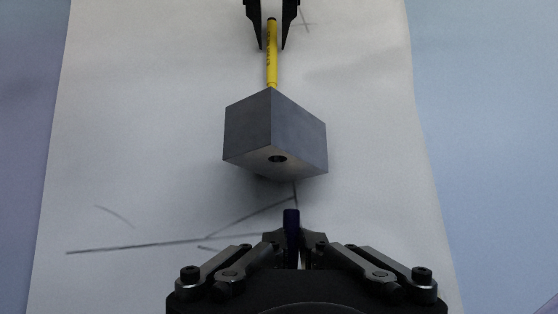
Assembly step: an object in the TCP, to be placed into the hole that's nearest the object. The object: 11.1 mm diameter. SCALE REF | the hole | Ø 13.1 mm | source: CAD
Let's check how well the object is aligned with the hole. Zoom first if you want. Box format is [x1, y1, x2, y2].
[220, 130, 370, 280]
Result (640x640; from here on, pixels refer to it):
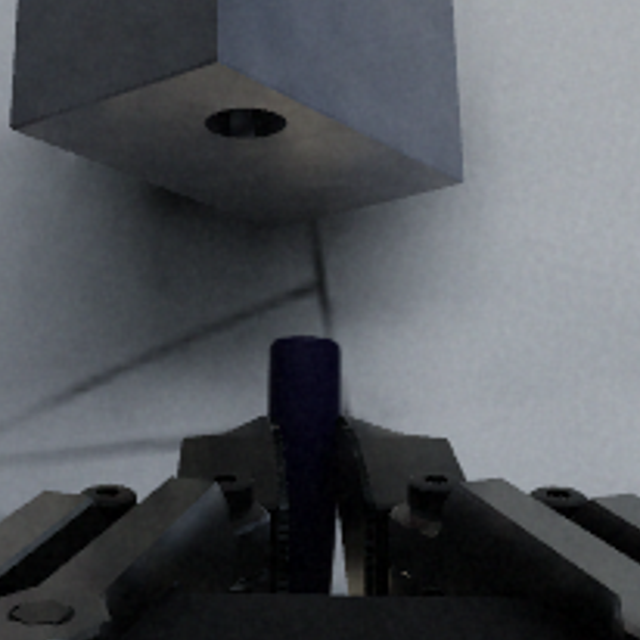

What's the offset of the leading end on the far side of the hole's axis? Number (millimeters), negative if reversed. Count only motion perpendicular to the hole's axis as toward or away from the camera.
6

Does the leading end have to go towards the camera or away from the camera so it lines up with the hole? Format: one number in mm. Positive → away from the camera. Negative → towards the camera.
-6
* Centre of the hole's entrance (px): (245, 123)
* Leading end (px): (305, 343)
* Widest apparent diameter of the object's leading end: 72 px
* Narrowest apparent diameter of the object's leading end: 15 px
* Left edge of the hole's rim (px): (204, 124)
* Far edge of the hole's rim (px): (246, 138)
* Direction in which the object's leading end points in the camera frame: [0.02, -0.93, 0.35]
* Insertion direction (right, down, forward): [-0.01, -0.93, 0.38]
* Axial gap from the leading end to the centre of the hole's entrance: 34 mm
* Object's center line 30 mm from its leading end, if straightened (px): (308, 545)
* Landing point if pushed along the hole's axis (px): (301, 136)
